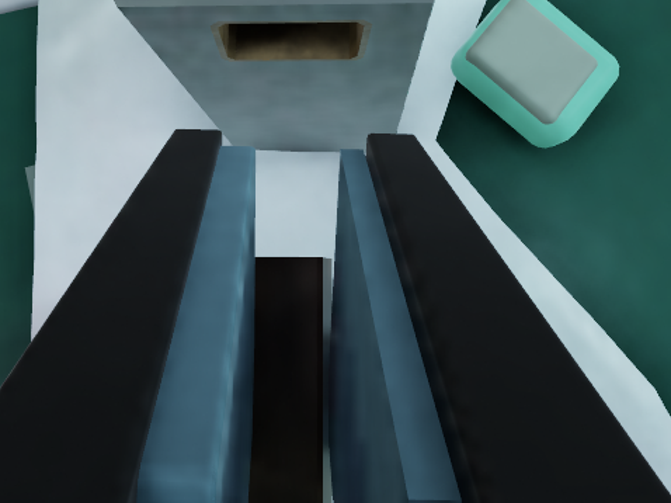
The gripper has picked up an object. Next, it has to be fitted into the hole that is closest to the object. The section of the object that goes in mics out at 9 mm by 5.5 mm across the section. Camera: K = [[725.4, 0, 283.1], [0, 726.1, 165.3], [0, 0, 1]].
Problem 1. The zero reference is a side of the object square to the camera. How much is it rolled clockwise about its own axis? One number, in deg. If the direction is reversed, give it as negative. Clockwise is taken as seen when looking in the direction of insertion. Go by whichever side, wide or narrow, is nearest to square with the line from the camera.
-21
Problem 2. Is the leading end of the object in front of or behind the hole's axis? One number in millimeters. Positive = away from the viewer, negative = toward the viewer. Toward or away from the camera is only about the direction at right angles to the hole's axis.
3.5
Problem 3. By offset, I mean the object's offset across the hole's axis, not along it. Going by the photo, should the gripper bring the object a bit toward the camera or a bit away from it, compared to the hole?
A bit toward the camera, 3.5 mm.
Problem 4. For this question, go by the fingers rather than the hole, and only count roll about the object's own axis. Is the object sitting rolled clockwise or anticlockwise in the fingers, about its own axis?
anticlockwise
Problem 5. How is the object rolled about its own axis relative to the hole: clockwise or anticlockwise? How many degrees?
16° anticlockwise
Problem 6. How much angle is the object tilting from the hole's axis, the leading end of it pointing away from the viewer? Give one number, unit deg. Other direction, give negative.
0
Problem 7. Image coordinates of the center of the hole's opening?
(291, 42)
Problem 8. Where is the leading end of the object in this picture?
(286, 257)
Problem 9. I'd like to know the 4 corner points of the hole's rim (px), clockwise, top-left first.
(209, 23), (364, 22), (362, 59), (229, 59)
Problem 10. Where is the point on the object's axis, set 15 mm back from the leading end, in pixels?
(283, 414)
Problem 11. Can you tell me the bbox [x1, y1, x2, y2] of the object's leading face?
[236, 256, 336, 259]
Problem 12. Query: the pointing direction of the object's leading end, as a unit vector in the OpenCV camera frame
[0.02, -0.99, 0.16]
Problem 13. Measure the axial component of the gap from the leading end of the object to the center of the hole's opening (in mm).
21.2
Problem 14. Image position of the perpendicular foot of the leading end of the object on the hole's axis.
(286, 256)
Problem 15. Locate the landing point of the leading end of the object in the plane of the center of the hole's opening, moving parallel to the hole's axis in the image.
(291, 53)
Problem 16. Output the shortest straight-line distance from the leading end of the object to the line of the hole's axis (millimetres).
3.5
